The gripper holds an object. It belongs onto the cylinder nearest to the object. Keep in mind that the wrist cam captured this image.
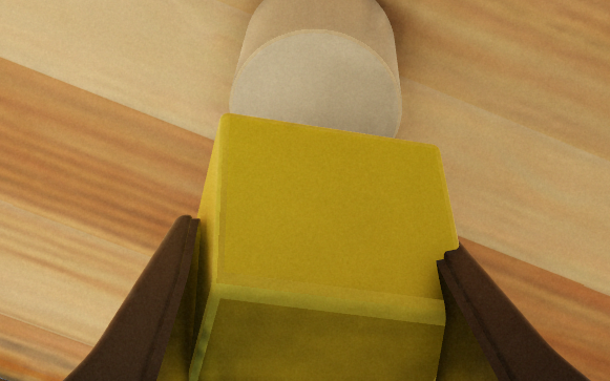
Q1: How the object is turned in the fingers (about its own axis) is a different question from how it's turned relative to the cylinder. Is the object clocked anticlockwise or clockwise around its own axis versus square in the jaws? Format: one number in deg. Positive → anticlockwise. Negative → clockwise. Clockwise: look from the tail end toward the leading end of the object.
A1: -11

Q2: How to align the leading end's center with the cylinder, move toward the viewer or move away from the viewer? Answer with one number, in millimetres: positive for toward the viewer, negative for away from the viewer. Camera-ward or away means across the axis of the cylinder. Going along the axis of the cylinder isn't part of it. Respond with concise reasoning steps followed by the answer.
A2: Leading end at (307, 201), cylinder at (315, 111)
Gap along the axis ≈ 29.9 mm
Pushed straight on, it lands at (313, 111)
Its miss has a component of 0.1 px toward the viewer
Scale that way ≈ 5.46 px/mm
Offset = 0.1 / 5.46 = 0.0 mm
So: 0.0

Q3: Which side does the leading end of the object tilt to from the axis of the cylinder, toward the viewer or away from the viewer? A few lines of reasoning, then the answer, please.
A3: Leading end at (307, 201)
20 mm back along its center line: (313, 317)
If it were straight, that would be at (301, 285)
The difference has a component of 34.9 px away from the viewer
At about 6.76 px/mm, that's 34.9 / 6.76 = 5.2 mm
Its tail end leans asin(5.2 / 20) = 15° that way, so its leading end points toward the viewer
So: Toward

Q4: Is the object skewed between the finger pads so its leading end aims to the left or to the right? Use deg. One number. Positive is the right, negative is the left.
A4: 0

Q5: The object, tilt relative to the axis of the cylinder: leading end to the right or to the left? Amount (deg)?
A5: Left, 5°

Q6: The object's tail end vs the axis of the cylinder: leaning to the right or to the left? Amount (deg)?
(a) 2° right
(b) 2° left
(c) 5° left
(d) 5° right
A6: d

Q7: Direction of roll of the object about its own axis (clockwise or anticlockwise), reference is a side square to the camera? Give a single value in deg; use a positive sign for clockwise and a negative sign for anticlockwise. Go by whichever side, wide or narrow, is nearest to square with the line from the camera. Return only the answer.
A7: 15
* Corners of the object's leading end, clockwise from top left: (221, 105), (440, 139), (378, 282), (186, 257)
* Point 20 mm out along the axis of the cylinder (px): (311, 168)
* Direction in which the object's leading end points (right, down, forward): [-0.02, -0.66, 0.75]
